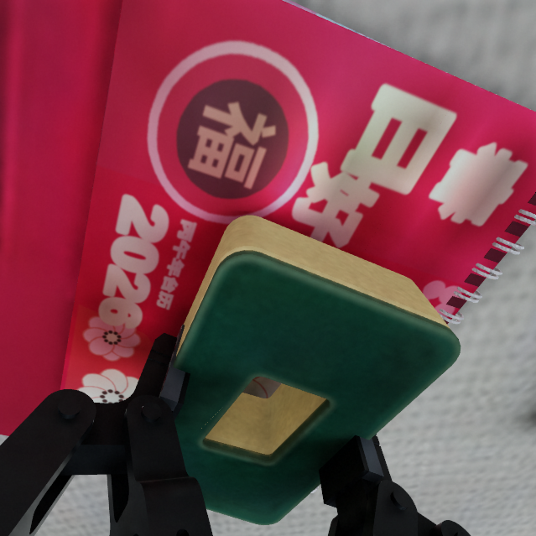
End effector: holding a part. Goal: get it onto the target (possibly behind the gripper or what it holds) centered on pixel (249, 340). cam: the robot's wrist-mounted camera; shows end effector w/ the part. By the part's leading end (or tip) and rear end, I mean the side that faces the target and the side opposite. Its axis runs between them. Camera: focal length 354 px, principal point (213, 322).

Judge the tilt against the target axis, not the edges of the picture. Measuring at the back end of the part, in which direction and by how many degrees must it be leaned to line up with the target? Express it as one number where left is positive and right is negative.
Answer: -6°
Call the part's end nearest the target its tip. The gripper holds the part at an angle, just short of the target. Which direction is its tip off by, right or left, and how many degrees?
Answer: Right, 6 degrees
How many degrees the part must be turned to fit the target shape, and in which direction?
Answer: 4° counterclockwise
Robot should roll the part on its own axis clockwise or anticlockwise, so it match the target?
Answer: anticlockwise
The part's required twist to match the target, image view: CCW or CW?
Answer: CCW
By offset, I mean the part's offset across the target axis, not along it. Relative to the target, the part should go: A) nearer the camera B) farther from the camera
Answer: A
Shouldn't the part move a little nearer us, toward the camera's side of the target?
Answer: Yes
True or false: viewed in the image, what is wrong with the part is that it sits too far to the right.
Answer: True
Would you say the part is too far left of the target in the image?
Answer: No
